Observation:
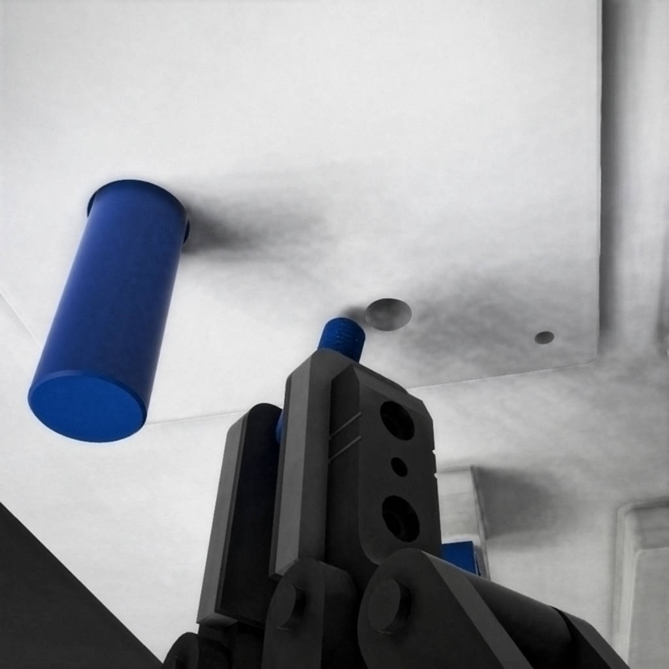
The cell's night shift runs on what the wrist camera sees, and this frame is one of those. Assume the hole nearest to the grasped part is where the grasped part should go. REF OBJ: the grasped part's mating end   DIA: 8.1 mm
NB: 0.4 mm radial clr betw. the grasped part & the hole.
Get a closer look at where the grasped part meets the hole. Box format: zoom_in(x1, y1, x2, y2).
zoom_in(210, 200, 440, 430)
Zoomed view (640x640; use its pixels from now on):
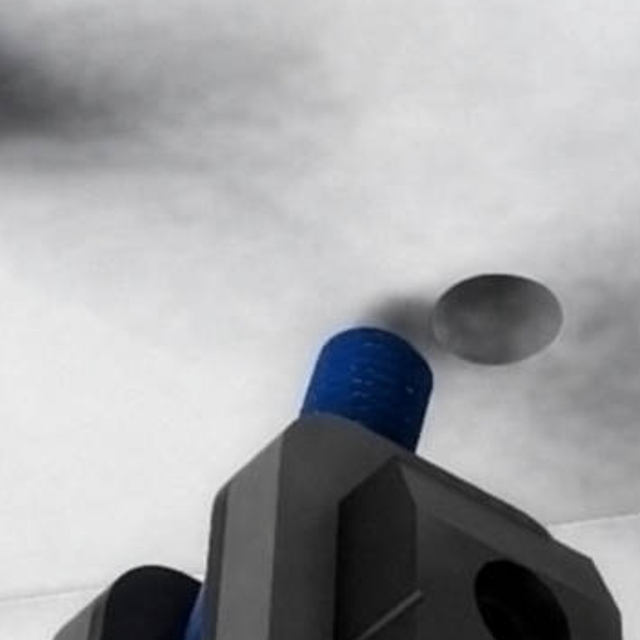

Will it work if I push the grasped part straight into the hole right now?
Not yet. Tilt the grasped part's back end 10° right and 8° farther from the camera, pivoting on its leading end. Move the grasped part 8.4 mm right. Then guide it straight in.

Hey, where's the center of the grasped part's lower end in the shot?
(375, 371)

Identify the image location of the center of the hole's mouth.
(497, 321)

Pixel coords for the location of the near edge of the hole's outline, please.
(497, 275)

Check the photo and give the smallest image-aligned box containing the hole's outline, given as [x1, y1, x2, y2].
[433, 275, 561, 364]

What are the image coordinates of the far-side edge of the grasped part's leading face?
(376, 417)

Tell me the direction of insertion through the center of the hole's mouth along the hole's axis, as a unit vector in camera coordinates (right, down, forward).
[0.01, -0.73, 0.68]

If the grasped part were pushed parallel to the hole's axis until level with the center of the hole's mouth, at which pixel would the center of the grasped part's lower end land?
(375, 321)

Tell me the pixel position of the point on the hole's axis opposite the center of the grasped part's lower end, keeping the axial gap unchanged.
(499, 371)
